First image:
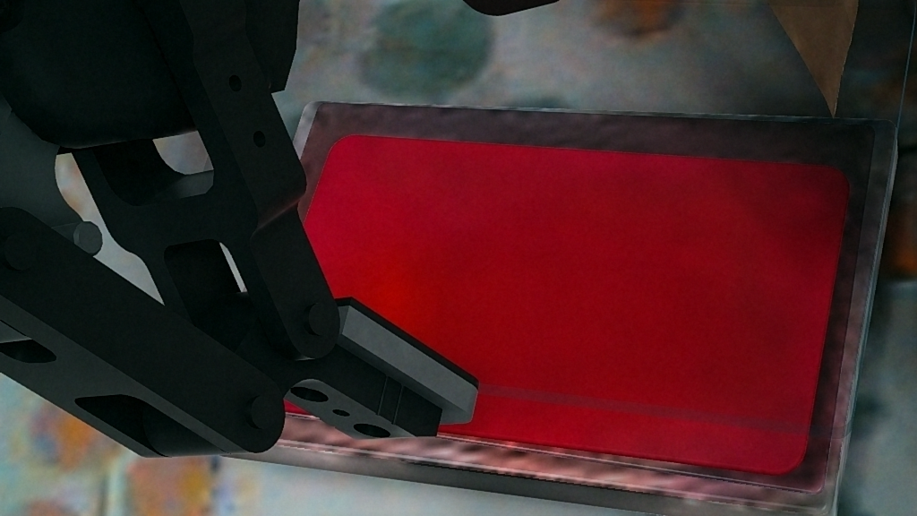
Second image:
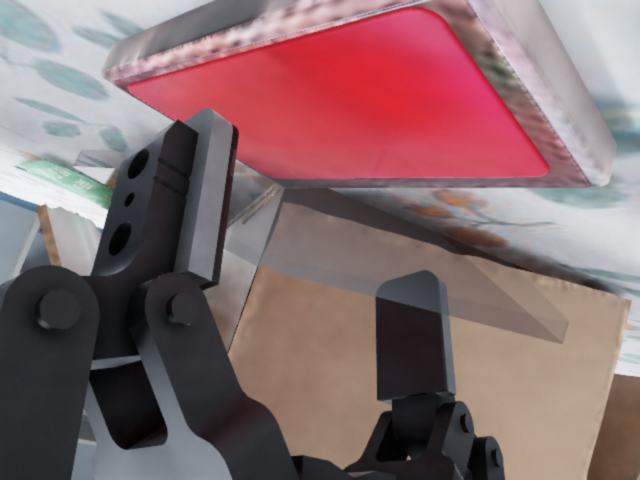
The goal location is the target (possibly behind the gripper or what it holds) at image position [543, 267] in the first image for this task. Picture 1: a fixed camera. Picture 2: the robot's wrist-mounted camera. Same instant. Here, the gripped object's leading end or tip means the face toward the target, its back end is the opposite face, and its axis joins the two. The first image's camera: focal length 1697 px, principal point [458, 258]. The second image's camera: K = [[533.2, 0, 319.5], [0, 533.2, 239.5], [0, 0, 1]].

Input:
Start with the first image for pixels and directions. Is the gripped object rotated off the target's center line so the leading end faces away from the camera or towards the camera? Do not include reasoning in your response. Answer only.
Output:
away
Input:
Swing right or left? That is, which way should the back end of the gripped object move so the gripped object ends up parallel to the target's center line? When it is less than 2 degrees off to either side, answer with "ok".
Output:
ok
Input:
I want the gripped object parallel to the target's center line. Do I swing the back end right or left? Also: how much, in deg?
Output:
left, 1 degree
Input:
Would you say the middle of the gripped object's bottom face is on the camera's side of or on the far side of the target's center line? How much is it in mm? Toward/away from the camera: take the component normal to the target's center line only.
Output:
far side, 0.8 mm
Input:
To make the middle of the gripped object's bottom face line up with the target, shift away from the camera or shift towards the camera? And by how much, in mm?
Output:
towards, 0.8 mm
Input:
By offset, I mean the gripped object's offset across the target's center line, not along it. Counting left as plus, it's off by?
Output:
-4.9 mm
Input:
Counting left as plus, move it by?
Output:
4.9 mm
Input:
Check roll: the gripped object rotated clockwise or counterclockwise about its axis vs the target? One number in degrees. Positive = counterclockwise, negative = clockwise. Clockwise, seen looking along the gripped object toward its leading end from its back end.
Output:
1
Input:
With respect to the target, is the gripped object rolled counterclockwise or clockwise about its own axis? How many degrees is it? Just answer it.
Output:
counterclockwise, 1 degree
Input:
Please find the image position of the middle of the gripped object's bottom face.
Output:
[537, 182]
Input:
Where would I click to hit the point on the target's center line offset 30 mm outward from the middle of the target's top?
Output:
[511, 187]
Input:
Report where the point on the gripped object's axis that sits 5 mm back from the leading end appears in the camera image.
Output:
[533, 169]
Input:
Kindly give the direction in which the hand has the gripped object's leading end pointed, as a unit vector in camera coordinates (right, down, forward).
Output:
[0.21, 0.43, 0.88]
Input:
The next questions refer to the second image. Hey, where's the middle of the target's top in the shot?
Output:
[328, 135]
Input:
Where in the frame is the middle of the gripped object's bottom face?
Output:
[297, 228]
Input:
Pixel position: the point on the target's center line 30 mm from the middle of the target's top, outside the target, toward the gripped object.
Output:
[295, 235]
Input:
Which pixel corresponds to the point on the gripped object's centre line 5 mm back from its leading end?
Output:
[290, 244]
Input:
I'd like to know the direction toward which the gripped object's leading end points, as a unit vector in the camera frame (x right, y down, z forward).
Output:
[0.37, -0.90, 0.20]
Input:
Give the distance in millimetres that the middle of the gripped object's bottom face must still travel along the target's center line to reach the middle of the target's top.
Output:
27.1 mm
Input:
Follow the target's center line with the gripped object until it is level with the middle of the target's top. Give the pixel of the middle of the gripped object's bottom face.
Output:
[325, 141]
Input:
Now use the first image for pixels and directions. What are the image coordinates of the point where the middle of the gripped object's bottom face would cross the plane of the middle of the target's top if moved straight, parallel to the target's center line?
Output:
[564, 255]
